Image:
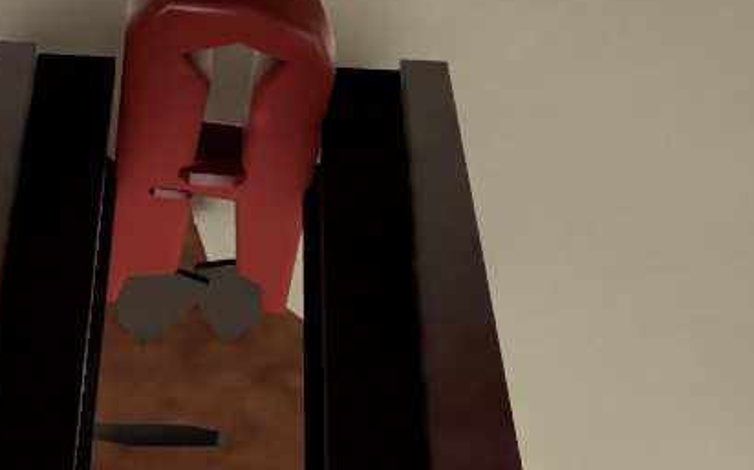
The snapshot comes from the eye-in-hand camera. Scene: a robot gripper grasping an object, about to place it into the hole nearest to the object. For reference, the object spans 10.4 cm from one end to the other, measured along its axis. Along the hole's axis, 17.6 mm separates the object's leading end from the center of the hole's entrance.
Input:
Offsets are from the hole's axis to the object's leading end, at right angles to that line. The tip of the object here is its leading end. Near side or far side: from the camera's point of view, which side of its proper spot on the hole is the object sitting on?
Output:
Far side

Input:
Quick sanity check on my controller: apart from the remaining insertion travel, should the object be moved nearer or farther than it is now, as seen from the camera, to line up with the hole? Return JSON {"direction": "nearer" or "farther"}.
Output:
{"direction": "nearer"}

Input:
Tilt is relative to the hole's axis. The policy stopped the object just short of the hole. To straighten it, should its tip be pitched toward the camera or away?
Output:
Its tip should be pitched toward the camera.

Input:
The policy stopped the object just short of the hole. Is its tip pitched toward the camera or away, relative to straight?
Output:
Its tip is pitched away from the camera.
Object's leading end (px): [182, 344]
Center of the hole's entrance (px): [155, 435]
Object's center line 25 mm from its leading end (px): [192, 293]
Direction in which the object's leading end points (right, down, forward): [-0.01, 0.42, 0.91]
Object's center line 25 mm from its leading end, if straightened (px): [200, 239]
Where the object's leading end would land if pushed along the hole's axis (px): [172, 407]
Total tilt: 19°
